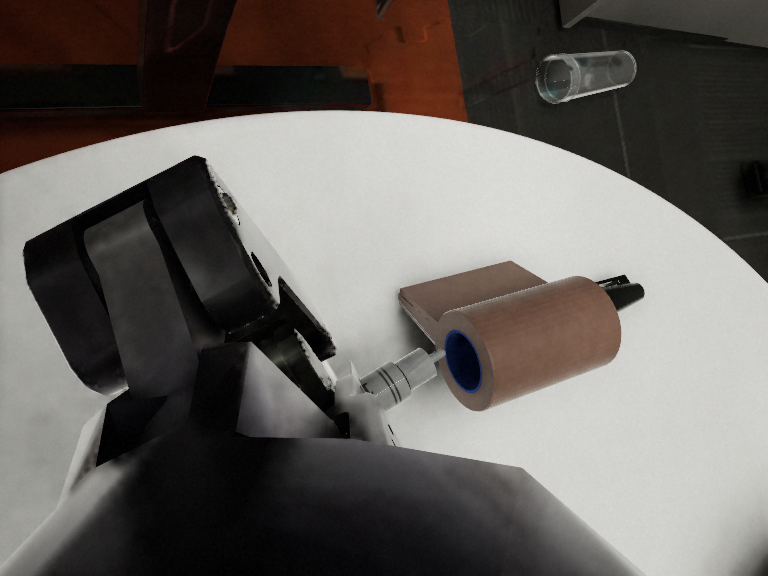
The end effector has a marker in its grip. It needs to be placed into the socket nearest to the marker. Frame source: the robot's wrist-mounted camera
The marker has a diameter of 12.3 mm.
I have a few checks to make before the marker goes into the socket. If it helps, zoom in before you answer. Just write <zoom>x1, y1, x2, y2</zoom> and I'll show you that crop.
<zoom>330, 280, 500, 450</zoom>
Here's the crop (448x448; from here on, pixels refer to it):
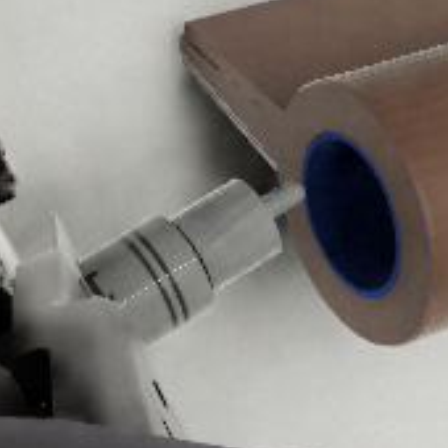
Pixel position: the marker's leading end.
(303, 186)
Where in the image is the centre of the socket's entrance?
(349, 214)
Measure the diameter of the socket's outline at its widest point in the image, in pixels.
160
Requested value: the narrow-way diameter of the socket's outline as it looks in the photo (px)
78
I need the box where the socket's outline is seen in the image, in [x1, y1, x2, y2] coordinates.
[306, 138, 395, 290]
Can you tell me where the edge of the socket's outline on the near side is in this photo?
(388, 203)
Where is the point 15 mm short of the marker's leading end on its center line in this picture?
(195, 253)
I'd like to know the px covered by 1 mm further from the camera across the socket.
4.3
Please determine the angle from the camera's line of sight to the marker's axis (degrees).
71
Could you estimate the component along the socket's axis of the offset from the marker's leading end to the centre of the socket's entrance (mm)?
3.9
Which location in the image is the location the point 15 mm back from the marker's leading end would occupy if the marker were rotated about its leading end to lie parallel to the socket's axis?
(189, 222)
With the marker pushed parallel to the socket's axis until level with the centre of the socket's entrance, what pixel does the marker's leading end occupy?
(331, 177)
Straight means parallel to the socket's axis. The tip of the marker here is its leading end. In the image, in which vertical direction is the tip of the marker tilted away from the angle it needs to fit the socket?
Up
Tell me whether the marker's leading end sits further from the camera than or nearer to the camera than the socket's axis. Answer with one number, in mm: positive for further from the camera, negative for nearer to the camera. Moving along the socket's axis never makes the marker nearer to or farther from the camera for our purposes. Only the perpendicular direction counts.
+1.0
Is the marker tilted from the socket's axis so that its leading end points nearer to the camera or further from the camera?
Nearer
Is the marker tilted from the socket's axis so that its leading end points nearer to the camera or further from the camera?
Nearer
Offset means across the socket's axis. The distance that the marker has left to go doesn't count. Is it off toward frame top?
Yes
